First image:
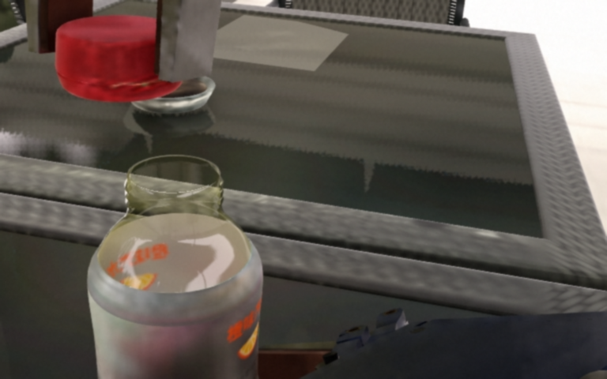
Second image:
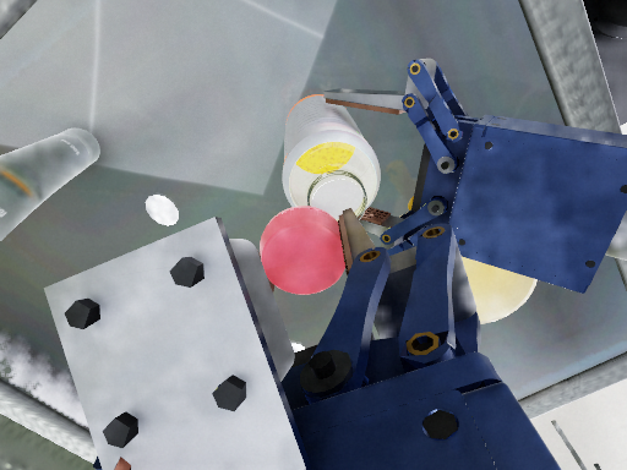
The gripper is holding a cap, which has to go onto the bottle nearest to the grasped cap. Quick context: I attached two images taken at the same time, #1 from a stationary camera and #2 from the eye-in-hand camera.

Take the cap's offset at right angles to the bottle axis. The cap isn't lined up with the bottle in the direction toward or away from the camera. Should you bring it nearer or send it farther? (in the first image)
Nearer
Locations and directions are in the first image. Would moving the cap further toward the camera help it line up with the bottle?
Yes
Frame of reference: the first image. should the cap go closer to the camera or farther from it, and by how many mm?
closer to the camera, 13.3 mm
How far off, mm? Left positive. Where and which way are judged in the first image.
14.8 mm
